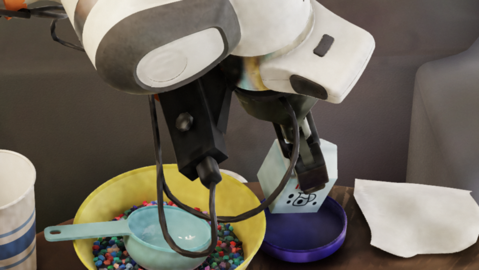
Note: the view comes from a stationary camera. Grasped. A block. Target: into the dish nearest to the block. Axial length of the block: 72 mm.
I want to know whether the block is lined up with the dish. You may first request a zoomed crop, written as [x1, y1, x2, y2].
[190, 40, 420, 270]
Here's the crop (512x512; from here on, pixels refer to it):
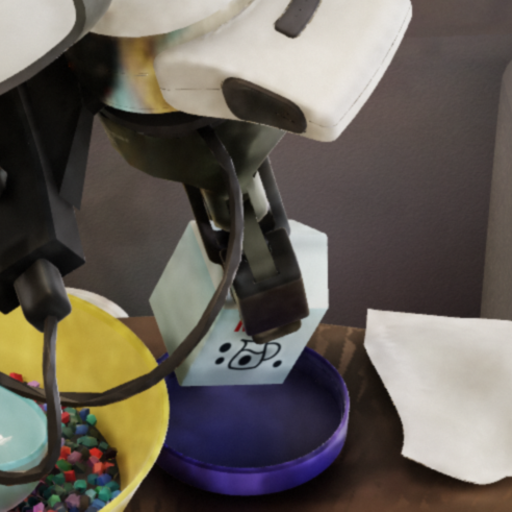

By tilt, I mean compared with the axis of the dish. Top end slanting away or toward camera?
toward

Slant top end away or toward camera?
away

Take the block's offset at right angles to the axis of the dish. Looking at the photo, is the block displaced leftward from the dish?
Yes

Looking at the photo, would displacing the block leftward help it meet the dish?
No

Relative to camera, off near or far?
Far

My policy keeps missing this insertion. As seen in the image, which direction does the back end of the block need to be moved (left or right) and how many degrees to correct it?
Left, 20 degrees

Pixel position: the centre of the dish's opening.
(242, 398)

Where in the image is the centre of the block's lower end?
(215, 342)

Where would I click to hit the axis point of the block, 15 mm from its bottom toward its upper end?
(226, 321)

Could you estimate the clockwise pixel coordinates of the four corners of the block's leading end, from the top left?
(147, 300), (250, 297), (282, 384), (178, 388)

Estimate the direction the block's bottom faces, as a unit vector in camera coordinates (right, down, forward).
[-0.31, 0.64, 0.70]

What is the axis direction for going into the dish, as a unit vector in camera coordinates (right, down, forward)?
[0.03, 0.79, 0.61]

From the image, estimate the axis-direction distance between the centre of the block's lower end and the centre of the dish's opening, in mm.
14.2

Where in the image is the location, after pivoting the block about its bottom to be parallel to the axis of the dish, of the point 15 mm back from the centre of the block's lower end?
(214, 315)
